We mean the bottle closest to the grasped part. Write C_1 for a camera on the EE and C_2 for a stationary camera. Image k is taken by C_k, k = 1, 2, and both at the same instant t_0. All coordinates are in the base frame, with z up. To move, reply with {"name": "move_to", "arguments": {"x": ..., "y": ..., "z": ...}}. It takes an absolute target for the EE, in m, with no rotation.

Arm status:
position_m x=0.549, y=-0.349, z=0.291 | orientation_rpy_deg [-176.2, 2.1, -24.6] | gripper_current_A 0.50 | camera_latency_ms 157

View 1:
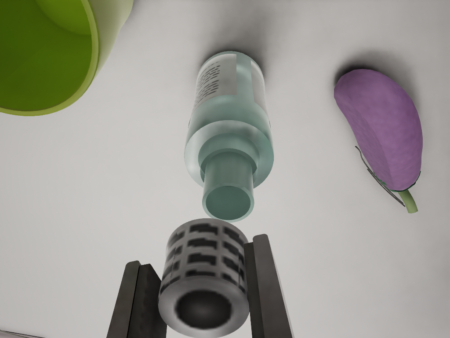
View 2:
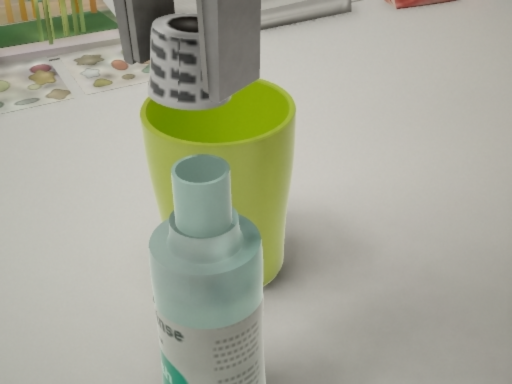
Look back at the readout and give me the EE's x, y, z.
x=0.549, y=-0.349, z=0.291
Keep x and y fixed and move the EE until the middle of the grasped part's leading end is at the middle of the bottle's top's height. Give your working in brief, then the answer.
Now at x=0.549, y=-0.349, z=0.291
Move by x=0.000, y=0.000, z=-0.026
x: 0.549 + 0.000 = 0.549
y: -0.349 + 0.000 = -0.349
z: 0.291 - 0.026 = 0.265
Answer: {"name": "move_to", "arguments": {"x": 0.549, "y": -0.349, "z": 0.265}}
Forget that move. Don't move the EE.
{"name": "move_to", "arguments": {"x": 0.549, "y": -0.349, "z": 0.291}}
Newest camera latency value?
157 ms
